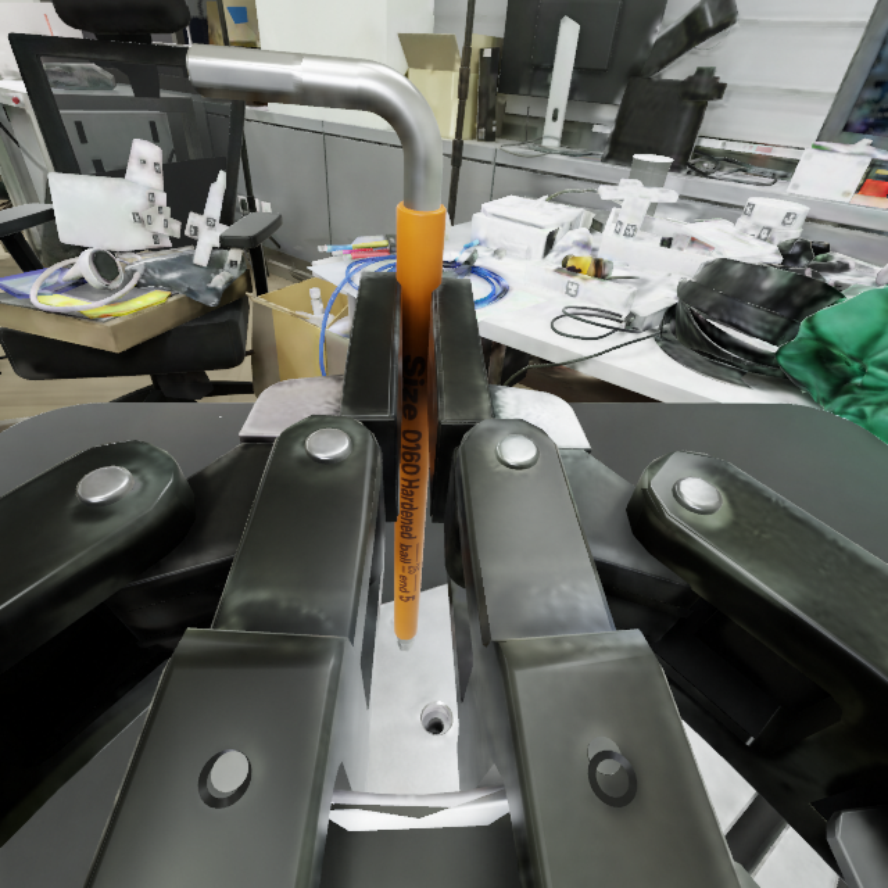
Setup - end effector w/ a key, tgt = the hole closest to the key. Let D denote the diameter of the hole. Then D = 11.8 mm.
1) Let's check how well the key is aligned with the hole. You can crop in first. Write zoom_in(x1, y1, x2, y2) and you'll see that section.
zoom_in(280, 600, 490, 810)
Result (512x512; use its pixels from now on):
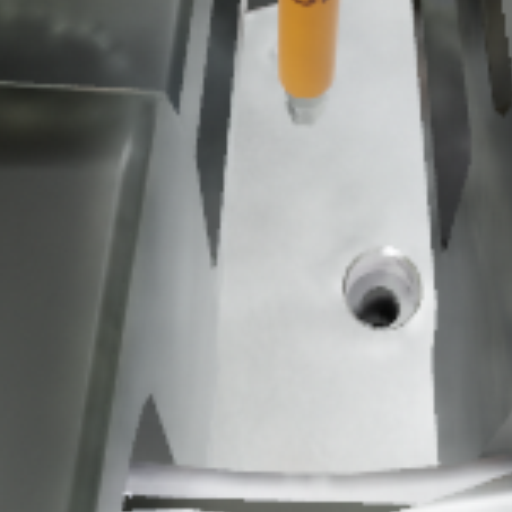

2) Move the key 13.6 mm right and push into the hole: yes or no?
No. Tilt the key's rear end 5° away from the camera, pivoting on its leading end. Then make that move, and slide it straight in.
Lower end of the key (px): (305, 113)
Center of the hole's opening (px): (382, 288)
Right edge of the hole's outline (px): (419, 291)
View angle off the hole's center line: 25°
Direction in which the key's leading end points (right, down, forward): [-0.07, 0.75, 0.66]
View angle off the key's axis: 26°
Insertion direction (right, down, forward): [-0.07, 0.80, 0.59]
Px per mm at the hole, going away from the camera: 6.4
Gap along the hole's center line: 46.3 mm
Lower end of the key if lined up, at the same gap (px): (402, 129)
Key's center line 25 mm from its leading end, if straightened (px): (309, 3)
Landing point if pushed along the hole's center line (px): (299, 273)
